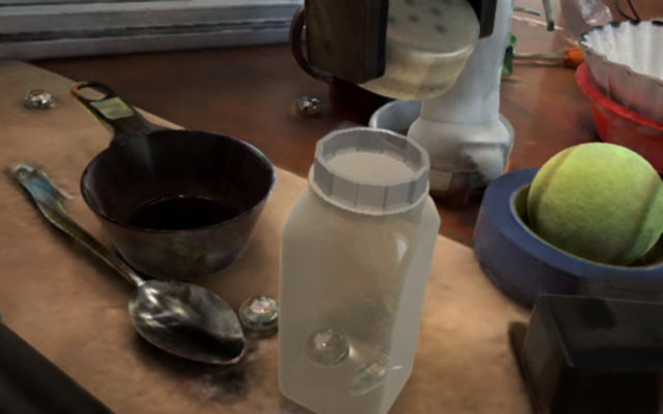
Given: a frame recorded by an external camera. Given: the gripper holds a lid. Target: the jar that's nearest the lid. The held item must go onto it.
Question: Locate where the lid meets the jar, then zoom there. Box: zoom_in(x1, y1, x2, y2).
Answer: zoom_in(240, 0, 540, 300)
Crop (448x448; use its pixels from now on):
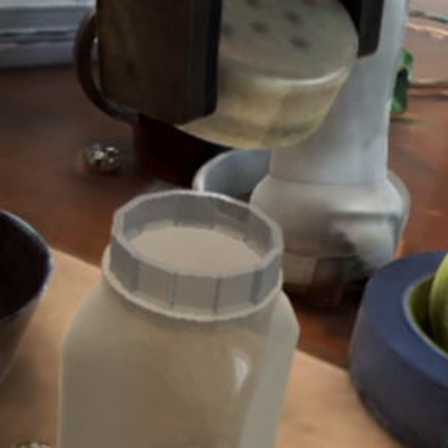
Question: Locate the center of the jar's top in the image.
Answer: (197, 229)
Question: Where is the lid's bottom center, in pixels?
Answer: (220, 76)
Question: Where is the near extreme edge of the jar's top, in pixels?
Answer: (191, 276)
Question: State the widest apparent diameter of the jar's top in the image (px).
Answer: 173
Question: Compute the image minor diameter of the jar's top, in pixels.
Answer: 85
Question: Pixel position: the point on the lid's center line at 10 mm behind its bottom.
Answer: (239, 31)
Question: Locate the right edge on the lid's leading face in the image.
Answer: (324, 110)
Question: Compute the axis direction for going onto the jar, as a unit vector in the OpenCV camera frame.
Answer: [-0.07, 0.82, 0.57]
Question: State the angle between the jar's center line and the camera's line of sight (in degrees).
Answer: 60.7
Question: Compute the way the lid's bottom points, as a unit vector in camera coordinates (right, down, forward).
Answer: [-0.26, 0.61, 0.74]
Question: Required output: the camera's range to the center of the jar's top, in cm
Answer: 18.4 cm
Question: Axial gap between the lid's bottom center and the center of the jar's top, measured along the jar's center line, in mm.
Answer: 31.6 mm
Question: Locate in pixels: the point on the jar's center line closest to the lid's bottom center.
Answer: (217, 79)
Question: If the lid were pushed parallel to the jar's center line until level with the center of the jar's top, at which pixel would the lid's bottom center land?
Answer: (200, 226)
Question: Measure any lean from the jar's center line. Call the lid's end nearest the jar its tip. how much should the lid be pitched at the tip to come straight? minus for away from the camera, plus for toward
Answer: +13.9°
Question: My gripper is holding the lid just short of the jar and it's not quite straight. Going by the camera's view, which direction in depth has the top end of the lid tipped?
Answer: Toward the camera
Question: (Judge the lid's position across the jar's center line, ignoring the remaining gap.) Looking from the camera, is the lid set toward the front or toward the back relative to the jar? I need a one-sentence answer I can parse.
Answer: It is set toward the back.
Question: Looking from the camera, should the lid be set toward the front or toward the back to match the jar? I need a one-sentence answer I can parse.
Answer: It should be set toward the front.
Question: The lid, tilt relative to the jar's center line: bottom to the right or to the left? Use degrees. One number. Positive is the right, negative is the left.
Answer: -12.9
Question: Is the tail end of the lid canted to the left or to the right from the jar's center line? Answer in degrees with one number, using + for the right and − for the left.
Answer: 12.9
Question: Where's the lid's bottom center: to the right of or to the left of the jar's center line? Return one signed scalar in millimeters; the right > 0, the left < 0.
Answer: 0.6
